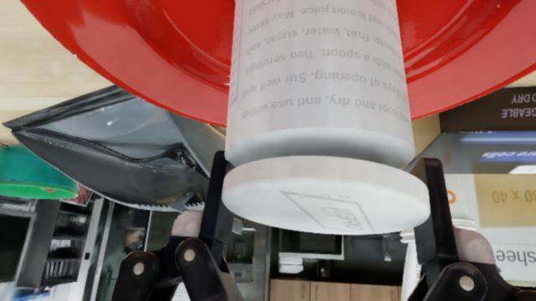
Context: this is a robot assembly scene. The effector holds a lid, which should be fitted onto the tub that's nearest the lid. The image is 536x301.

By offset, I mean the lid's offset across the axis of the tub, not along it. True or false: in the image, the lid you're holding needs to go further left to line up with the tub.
True
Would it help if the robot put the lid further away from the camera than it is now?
No
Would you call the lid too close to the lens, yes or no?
No
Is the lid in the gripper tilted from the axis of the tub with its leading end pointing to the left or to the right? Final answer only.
Right
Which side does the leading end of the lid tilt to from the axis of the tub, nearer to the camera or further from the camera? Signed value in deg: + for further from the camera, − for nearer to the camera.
7
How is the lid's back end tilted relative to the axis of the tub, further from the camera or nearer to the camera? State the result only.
Nearer
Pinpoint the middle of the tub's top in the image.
(315, 162)
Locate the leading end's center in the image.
(320, 194)
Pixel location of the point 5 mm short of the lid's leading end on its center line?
(319, 205)
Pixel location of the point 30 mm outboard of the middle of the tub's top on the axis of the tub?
(316, 238)
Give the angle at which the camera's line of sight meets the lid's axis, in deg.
73
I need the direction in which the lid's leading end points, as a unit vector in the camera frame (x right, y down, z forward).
[0.11, -0.90, 0.41]
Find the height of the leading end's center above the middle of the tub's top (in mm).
12
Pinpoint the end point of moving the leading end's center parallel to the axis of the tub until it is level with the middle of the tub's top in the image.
(319, 166)
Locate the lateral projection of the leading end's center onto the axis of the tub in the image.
(316, 191)
